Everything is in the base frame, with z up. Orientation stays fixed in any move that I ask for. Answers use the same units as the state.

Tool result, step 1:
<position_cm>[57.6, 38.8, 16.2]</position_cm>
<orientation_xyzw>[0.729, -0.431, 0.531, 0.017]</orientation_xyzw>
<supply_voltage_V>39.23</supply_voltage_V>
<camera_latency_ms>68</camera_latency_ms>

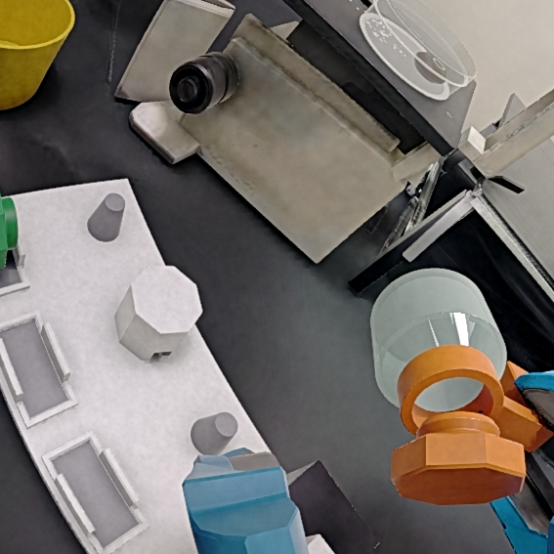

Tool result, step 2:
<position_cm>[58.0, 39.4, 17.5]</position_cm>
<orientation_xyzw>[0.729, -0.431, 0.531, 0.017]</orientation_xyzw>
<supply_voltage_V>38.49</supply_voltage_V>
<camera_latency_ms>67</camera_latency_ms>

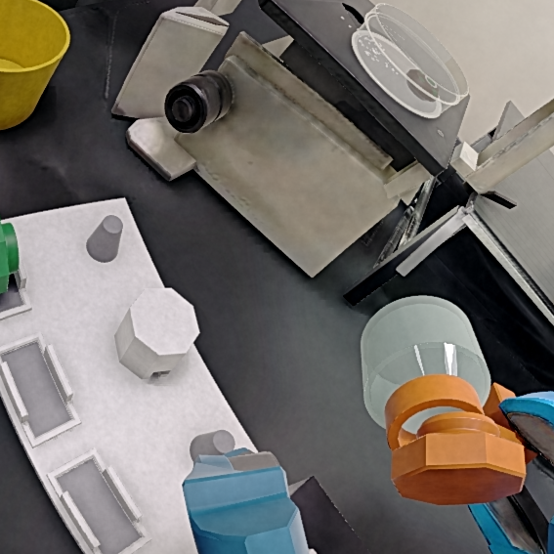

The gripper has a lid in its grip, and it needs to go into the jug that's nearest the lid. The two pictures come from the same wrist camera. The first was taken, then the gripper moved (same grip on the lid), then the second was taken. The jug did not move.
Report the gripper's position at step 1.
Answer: [57.6, 38.8, 16.2]
